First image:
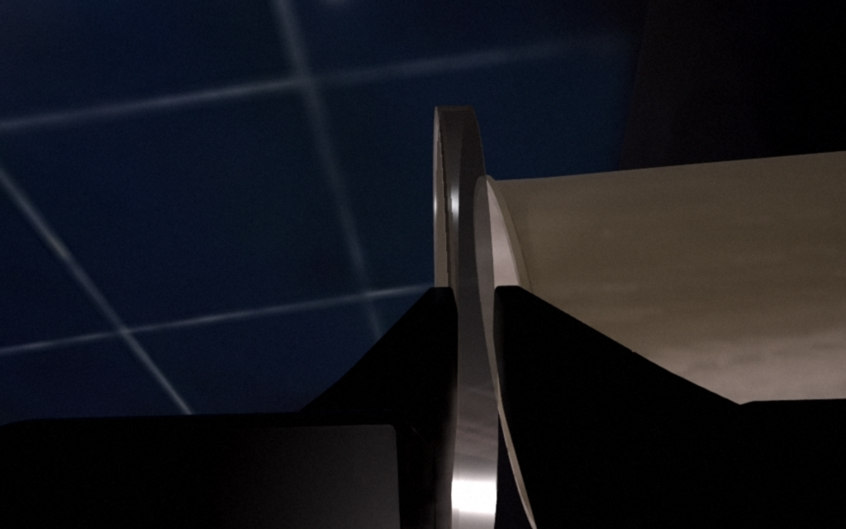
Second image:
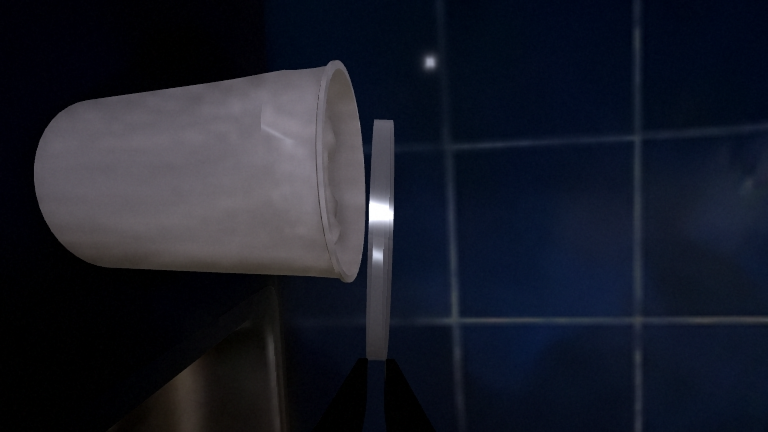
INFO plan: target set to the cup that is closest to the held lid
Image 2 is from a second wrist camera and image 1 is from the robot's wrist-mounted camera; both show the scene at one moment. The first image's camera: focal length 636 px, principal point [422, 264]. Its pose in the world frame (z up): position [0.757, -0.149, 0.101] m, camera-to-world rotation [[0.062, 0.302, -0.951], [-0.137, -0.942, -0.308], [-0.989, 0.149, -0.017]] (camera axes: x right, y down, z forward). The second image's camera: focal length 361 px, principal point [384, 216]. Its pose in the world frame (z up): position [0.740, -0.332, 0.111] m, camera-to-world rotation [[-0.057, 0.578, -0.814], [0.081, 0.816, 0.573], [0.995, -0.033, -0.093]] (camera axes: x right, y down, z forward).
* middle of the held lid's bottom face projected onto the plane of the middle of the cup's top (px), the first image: [513, 317]
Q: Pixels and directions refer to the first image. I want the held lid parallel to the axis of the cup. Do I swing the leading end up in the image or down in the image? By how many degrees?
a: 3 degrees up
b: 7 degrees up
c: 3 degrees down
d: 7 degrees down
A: b
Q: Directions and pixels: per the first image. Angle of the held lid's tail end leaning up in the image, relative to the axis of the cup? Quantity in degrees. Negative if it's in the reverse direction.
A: 7
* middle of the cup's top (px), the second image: [349, 174]
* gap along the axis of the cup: 11.5 mm
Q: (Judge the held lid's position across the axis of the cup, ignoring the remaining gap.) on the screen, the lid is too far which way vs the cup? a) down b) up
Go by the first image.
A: b
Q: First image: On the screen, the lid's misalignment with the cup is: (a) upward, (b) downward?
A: (a) upward
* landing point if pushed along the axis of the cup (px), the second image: [349, 238]
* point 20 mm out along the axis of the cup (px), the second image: [387, 173]
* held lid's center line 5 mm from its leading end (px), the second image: [381, 237]
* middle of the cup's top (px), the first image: [504, 350]
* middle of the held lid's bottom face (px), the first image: [471, 323]
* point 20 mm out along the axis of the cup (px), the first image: [442, 360]
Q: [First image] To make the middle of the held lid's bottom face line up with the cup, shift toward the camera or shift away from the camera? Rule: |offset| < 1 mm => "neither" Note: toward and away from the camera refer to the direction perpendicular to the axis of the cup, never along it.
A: away
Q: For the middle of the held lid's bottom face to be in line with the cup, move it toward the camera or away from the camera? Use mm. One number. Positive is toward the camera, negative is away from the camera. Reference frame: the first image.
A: -32.6
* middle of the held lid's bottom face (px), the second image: [371, 237]
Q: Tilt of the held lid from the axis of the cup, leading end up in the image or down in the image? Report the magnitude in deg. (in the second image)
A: up, 4 degrees
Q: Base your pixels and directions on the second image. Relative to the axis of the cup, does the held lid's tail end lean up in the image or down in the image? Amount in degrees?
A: down, 4 degrees
